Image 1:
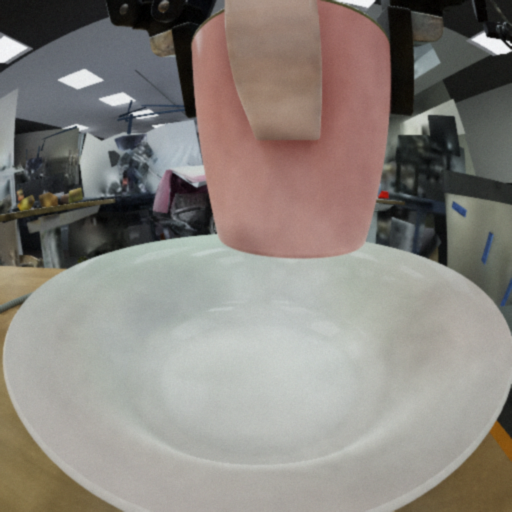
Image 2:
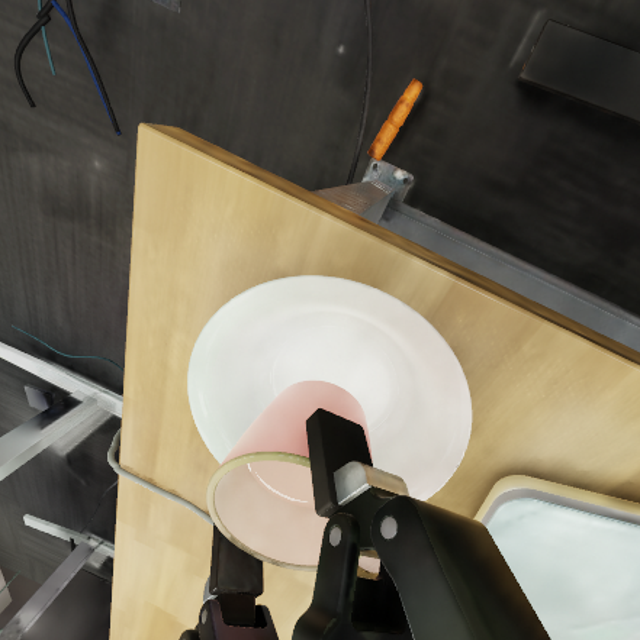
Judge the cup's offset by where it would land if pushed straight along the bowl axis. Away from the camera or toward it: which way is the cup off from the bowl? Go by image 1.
away
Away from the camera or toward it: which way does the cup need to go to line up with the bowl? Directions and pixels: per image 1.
toward
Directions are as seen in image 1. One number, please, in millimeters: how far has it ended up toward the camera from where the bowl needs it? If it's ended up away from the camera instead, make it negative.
-1.5 mm
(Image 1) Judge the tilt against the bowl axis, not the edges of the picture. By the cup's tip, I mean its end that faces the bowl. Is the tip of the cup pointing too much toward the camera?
No
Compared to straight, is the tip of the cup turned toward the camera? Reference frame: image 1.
No
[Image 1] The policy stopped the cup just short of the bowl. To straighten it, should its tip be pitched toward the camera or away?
Its tip should be pitched toward the camera.
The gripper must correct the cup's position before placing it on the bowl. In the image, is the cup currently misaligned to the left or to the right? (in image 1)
To the right
